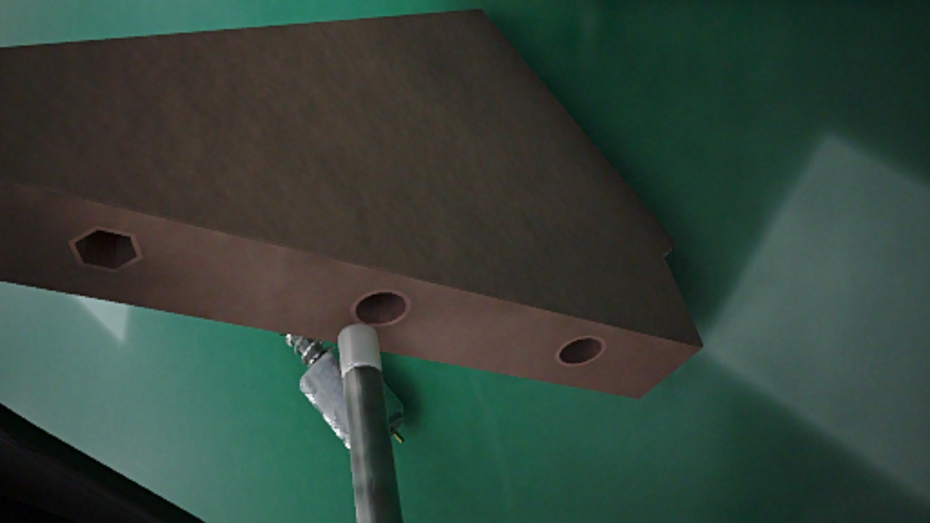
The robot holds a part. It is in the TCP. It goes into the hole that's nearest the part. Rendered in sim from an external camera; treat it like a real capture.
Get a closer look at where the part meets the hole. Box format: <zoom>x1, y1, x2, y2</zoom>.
<zoom>260, 220, 460, 420</zoom>
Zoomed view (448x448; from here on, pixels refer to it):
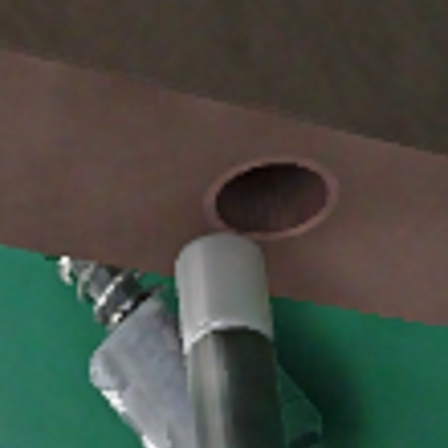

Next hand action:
Tilt the part's rear end 4° away from the camera, pivoting on its leading end. Move the part 5.2 mm right and 3.2 mm towards the camera. Then slide it straight in.

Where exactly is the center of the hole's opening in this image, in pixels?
(271, 199)

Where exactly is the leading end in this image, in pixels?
(218, 256)

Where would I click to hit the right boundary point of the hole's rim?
(328, 190)

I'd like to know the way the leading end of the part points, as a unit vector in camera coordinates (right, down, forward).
[-0.18, -0.72, 0.68]

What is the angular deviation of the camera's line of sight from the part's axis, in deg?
51°

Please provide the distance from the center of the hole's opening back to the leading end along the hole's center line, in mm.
2.6 mm

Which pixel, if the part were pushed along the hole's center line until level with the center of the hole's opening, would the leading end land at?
(215, 231)
